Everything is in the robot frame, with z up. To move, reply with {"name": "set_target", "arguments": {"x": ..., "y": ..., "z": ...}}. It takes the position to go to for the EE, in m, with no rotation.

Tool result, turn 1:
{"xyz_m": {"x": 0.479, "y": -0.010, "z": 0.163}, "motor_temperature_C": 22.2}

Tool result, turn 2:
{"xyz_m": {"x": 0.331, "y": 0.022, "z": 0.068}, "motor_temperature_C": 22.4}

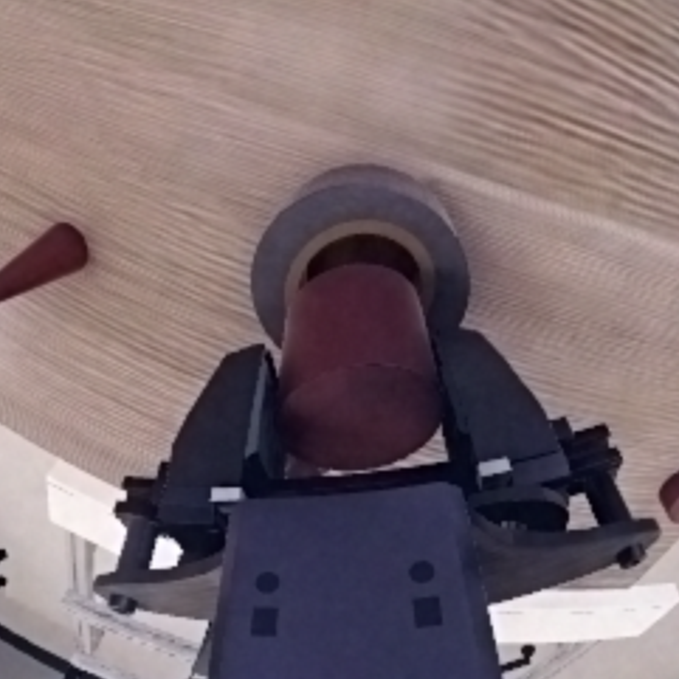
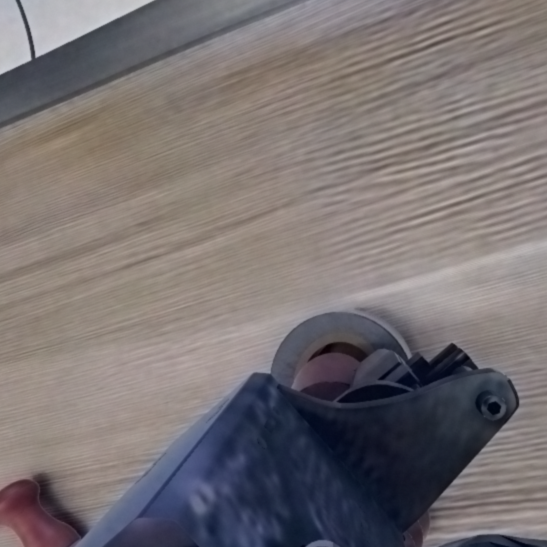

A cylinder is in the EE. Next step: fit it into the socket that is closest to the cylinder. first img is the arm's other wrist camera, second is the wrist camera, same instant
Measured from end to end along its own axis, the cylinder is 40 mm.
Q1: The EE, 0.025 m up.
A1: {"name": "set_target", "arguments": {"x": 0.331, "y": 0.022, "z": 0.093}}

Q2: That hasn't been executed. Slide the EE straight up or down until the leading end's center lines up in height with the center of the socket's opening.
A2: {"name": "set_target", "arguments": {"x": 0.331, "y": 0.022, "z": 0.053}}
